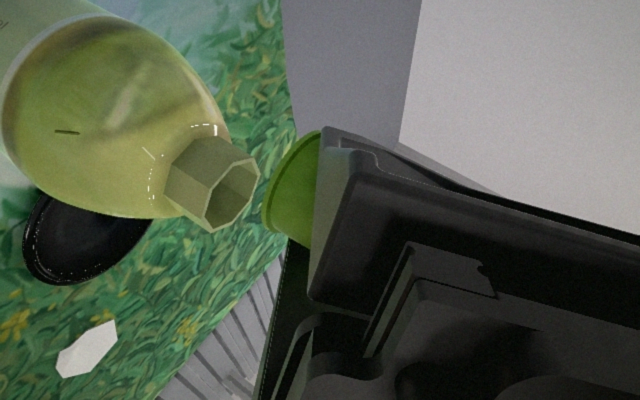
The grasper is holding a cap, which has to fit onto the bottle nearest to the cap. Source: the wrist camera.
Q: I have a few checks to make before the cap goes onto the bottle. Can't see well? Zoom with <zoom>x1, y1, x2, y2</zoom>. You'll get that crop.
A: <zoom>160, 20, 400, 260</zoom>
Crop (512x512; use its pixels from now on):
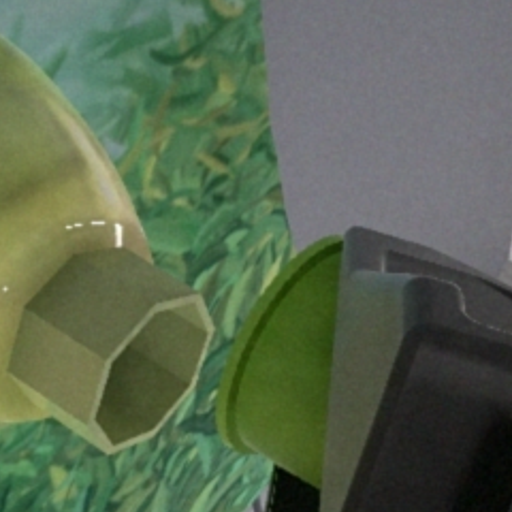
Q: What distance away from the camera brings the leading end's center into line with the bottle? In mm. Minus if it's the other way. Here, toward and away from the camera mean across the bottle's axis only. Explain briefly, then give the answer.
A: Leading end at (293, 344), bottle at (154, 374)
Gap along the axis ≈ 17.3 mm
Pushed straight on, it lands at (195, 286)
Its miss has a component of 12.0 px closer to the camera
Scale that way ≈ 3.35 px/mm
Offset = 12.0 / 3.35 = 3.6 mm
Final answer: 3.6
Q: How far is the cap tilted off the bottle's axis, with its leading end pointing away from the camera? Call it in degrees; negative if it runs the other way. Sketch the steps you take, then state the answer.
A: Leading end at (293, 344)
10 mm back along its center line: (353, 378)
If it were straight, that would be at (353, 380)
The difference has a component of 0.4 px closer to the camera
At about 2.46 px/mm, that's 0.4 / 2.46 = 0.2 mm
Its back end leans asin(0.2 / 10) = 1° that way, so its leading end points farther from the camera
Final answer: 1
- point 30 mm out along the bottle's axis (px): (321, 482)
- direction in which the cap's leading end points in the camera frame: [-0.81, -0.47, 0.34]
